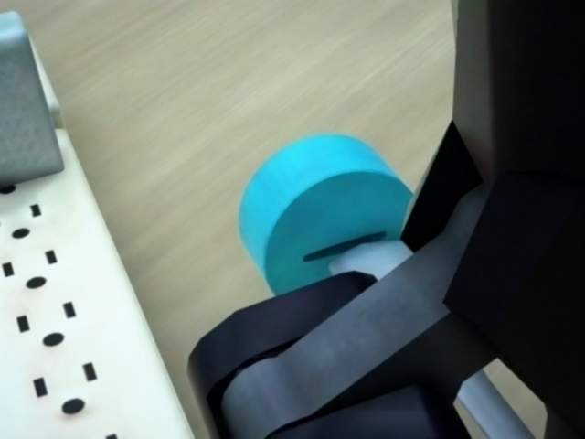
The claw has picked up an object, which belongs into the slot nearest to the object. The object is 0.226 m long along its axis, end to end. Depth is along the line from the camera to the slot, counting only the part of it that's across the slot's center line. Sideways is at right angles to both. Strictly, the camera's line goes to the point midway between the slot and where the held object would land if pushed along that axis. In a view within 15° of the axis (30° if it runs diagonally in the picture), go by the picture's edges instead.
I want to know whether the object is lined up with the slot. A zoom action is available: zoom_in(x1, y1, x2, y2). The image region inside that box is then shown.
zoom_in(240, 99, 580, 439)
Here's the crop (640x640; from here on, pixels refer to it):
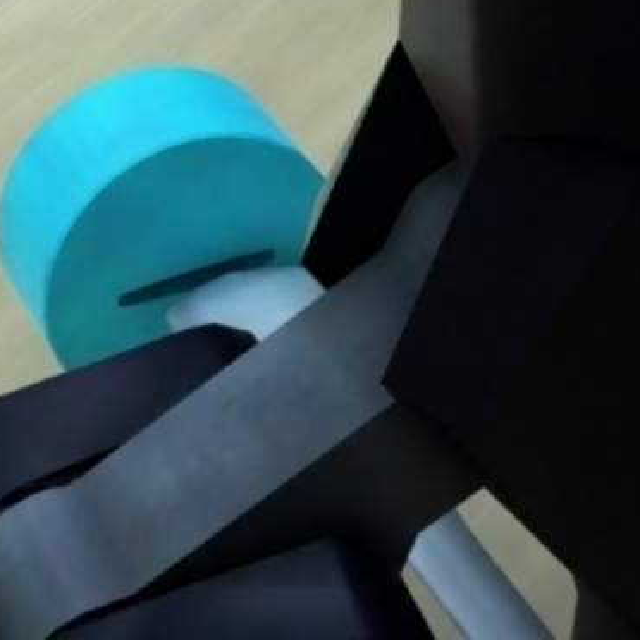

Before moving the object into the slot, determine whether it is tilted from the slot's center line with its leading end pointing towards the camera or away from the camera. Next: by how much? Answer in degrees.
away, 3.0 degrees

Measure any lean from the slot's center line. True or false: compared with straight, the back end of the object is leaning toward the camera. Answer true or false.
true

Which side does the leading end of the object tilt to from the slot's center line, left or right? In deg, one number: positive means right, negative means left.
1.3

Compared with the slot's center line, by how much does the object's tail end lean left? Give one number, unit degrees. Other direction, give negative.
1.3
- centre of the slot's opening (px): [197, 278]
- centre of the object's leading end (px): [228, 277]
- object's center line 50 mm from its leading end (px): [369, 476]
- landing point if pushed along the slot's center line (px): [220, 267]
